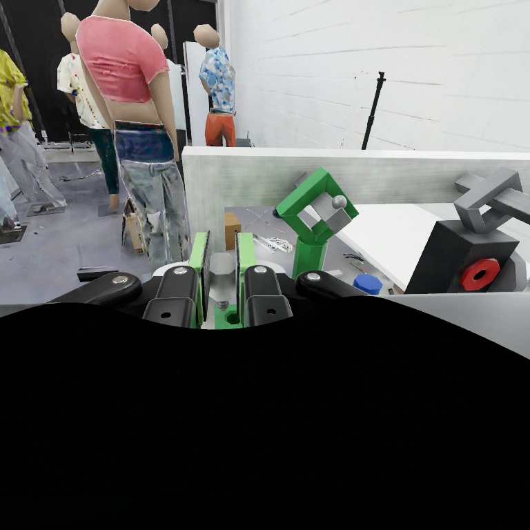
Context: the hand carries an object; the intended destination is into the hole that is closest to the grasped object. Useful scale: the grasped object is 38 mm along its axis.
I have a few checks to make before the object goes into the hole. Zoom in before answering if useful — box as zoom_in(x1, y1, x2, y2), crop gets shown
zoom_in(180, 240, 280, 340)
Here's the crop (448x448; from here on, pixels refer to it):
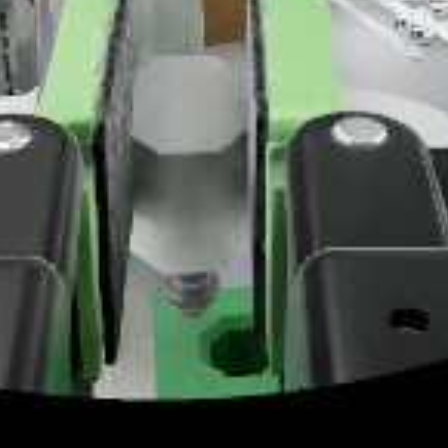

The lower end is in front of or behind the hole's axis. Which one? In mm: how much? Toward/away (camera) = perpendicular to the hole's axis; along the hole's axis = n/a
In front, 1 mm

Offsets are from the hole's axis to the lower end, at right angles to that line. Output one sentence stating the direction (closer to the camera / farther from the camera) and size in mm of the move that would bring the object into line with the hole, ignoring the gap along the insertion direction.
Move it 1 mm farther from the camera.

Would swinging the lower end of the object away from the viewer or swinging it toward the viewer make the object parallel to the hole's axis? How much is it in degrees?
Toward, 10.0°

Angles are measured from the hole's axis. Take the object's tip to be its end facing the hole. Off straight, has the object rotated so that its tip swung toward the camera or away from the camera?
Away from the camera

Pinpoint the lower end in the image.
(192, 307)

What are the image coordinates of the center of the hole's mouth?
(243, 344)

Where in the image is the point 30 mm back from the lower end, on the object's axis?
(188, 150)

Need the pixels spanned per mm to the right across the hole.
7.3

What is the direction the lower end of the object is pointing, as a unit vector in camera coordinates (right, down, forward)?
[-0.09, 0.71, 0.69]

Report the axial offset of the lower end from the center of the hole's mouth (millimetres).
8 mm

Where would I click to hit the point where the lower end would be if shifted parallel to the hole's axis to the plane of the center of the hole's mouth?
(194, 353)

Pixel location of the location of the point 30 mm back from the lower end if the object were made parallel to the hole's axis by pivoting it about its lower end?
(184, 121)
